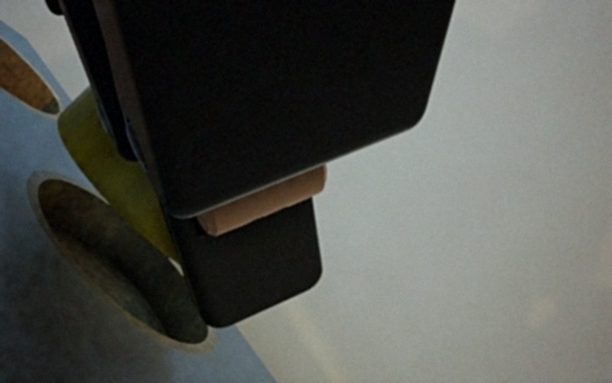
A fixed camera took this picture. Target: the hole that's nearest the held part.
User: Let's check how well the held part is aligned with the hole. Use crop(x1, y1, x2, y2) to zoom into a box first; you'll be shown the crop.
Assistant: crop(0, 23, 360, 383)
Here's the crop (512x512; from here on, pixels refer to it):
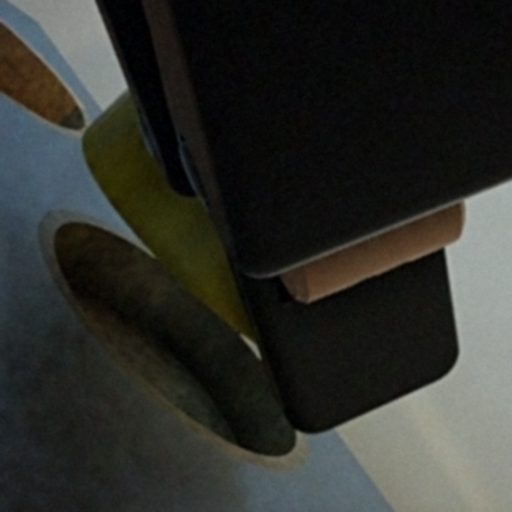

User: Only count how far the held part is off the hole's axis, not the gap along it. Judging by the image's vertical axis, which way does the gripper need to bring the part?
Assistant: Down

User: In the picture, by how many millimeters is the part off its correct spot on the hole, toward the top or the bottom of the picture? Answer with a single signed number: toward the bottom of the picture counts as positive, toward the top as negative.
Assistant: -5.2 mm

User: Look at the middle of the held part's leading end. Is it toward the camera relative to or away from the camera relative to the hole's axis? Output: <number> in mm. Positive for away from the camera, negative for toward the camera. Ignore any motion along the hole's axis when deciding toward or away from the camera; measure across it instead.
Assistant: -7.5
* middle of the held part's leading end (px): (207, 255)
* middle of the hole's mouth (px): (183, 335)
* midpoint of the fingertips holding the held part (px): (306, 296)
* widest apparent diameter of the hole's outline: 322 px
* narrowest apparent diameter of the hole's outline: 100 px
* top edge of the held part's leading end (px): (85, 134)
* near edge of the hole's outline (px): (144, 379)
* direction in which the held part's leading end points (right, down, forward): [-0.73, 0.69, 0.04]
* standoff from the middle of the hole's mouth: 11.9 mm
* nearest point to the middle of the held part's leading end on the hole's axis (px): (245, 275)
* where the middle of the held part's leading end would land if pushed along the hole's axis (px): (141, 320)
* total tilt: 0.5 degrees
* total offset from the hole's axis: 9.2 mm
